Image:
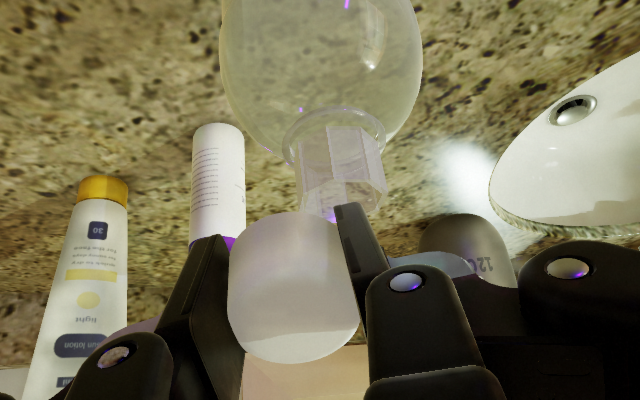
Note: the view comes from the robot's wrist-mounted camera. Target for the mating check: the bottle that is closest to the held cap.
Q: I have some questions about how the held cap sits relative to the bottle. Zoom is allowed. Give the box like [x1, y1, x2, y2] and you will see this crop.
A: [110, 50, 460, 400]
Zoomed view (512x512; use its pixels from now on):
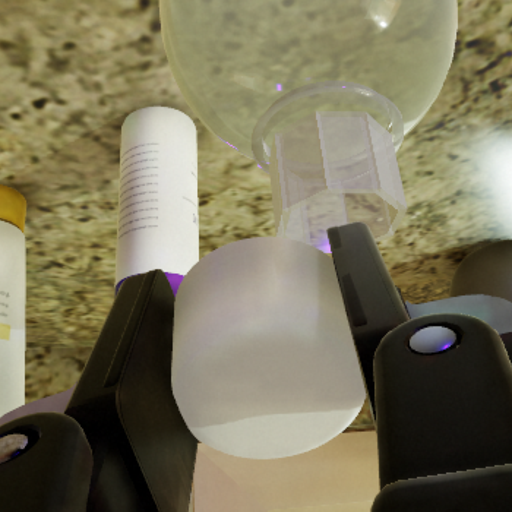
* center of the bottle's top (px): [341, 223]
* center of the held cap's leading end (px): [264, 307]
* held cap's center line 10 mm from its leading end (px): [268, 353]
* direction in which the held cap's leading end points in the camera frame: [-0.10, -0.56, 0.82]
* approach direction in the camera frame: [-0.12, -0.85, 0.51]
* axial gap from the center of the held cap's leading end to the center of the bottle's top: 14.1 mm
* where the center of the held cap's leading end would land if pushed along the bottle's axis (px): [257, 230]
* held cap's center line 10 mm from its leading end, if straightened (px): [269, 368]
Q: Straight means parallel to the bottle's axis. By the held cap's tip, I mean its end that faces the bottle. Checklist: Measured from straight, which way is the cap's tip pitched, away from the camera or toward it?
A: The tip is pitched 24° away from the camera.
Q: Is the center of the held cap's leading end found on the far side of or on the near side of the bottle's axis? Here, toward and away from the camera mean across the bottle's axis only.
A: near side
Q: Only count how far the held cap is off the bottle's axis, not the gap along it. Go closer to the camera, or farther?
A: Farther.
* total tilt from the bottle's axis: 24 degrees
